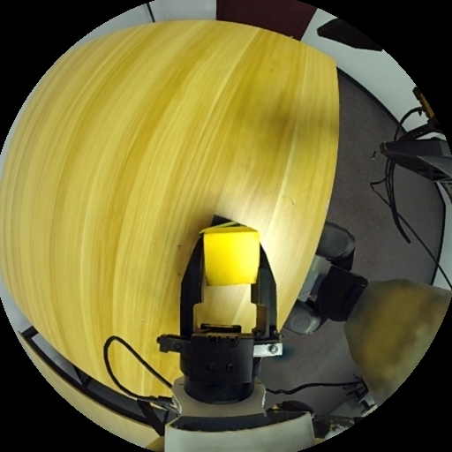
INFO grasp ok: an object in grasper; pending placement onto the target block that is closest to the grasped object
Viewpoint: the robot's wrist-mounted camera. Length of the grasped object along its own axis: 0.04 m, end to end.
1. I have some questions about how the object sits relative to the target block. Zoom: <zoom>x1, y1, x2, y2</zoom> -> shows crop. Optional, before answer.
<zoom>170, 200, 280, 310</zoom>
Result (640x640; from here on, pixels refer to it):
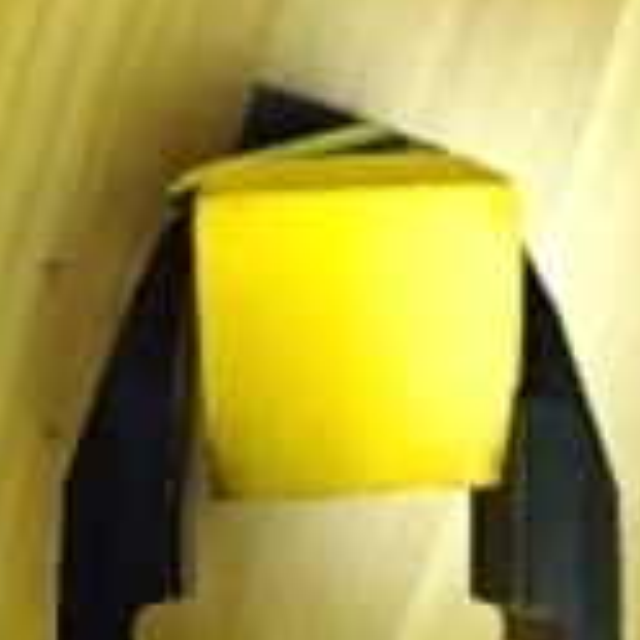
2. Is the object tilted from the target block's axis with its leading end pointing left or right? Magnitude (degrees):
0°
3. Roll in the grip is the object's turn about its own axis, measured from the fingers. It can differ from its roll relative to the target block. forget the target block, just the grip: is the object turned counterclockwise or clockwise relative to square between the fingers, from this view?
counterclockwise
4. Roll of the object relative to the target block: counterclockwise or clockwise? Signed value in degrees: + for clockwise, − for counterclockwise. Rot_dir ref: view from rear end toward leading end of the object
+13
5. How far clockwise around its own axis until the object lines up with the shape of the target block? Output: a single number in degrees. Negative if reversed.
-13
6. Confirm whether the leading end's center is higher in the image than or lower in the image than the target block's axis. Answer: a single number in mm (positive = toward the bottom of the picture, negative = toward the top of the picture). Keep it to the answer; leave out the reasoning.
-0.6
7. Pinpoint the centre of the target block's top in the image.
(315, 282)
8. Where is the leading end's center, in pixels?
(342, 278)
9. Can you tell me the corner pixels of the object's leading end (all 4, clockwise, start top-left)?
(217, 159), (458, 150), (461, 388), (229, 399)
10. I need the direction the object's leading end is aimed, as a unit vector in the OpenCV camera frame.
[-0.04, -0.07, 1.00]
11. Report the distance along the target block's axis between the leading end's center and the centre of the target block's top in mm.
Unclear when looking along the axis: roughly 0 to 8 mm. A side view would settle it.
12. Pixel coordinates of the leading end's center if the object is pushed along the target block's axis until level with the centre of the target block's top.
(342, 278)
